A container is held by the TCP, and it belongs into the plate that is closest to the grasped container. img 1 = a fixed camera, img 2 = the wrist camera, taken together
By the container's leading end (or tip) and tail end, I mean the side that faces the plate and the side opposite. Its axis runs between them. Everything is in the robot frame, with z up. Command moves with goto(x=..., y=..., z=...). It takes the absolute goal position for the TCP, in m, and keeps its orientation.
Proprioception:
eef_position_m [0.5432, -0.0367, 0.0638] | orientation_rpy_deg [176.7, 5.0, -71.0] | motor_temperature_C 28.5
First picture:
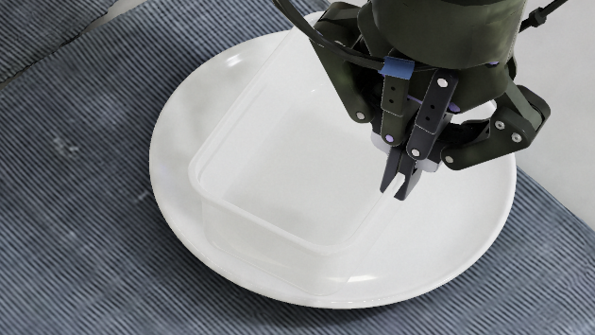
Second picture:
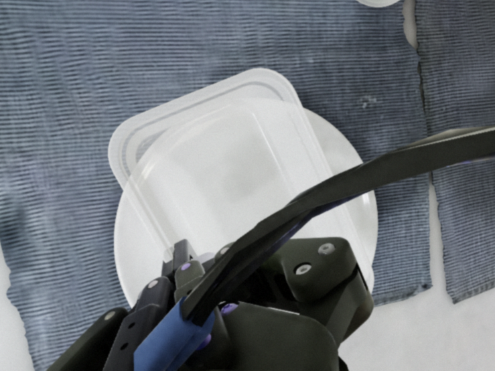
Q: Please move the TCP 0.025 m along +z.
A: goto(x=0.5432, y=-0.0367, z=0.0888)
